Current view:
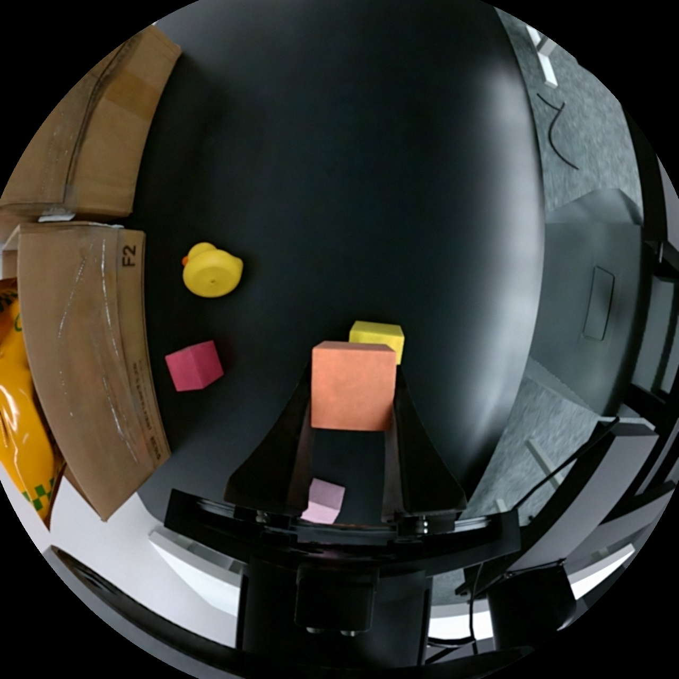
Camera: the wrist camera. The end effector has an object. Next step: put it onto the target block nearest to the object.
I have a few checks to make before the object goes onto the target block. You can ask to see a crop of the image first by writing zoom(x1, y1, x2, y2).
zoom(260, 290, 430, 460)
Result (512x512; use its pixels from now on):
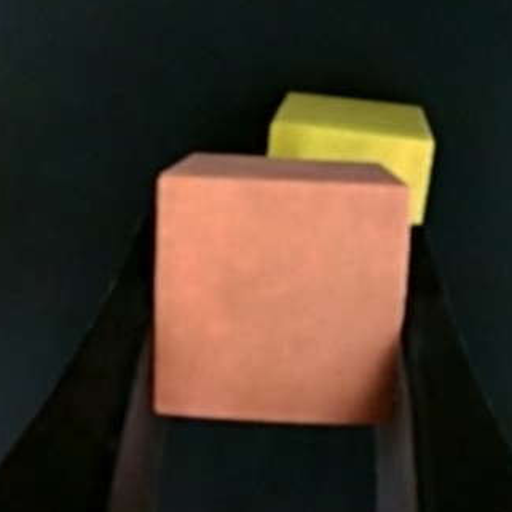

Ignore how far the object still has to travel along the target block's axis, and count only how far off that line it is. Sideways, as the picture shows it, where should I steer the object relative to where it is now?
Further right

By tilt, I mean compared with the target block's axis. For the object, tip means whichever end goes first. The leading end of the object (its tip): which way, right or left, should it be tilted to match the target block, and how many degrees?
Right, 4°

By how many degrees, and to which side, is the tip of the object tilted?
4° to the left

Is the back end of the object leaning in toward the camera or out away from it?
toward

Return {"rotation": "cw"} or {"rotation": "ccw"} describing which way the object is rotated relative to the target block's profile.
{"rotation": "ccw"}

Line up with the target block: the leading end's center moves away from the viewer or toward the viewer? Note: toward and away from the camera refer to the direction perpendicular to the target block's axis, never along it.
Toward

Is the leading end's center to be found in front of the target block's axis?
No
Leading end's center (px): (282, 253)
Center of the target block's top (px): (341, 208)
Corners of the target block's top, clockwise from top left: (268, 119), (434, 140), (409, 291), (253, 270)
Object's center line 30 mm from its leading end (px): (280, 297)
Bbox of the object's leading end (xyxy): [185, 153, 382, 348]
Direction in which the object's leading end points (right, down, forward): [0.06, -0.08, 1.00]
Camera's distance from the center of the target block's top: 16.3 cm
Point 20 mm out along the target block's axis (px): (337, 242)
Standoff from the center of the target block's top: 26.6 mm
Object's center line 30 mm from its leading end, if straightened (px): (259, 330)
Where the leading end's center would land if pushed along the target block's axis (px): (296, 207)
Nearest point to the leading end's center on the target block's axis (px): (336, 255)
